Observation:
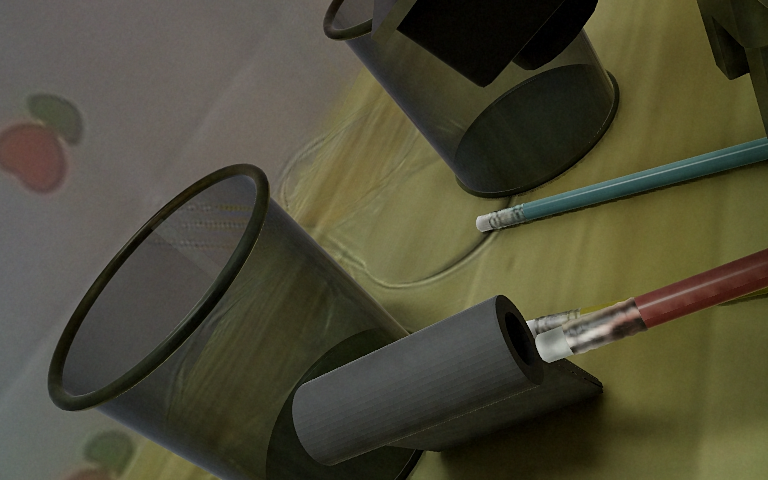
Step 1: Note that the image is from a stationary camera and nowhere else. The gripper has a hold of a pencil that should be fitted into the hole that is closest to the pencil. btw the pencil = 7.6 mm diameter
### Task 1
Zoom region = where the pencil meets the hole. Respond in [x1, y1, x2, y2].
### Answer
[450, 240, 670, 460]
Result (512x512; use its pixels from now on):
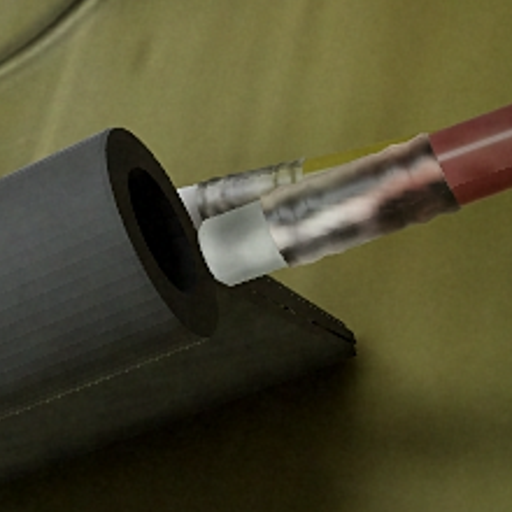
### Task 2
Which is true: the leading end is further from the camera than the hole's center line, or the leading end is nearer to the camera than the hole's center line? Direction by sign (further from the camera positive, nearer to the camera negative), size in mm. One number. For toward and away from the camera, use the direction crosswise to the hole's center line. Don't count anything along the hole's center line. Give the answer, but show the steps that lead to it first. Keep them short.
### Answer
Leading end at (209, 255), hole at (163, 229)
Gap along the axis ≈ 2.7 mm
Pushed straight in, it lands at (184, 265)
Its miss has a component of 4.8 px further from the camera
Scale that way ≈ 2.97 px/mm
Offset = 4.8 / 2.97 = 1.6 mm
So: 1.6
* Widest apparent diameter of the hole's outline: 141 px
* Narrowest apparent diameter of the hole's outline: 40 px
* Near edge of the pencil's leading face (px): (203, 259)
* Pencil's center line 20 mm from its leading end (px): (413, 182)
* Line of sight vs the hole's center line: 73 degrees
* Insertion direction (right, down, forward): [-0.80, 0.44, 0.40]
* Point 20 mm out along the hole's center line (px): (358, 147)
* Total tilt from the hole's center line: 4 degrees
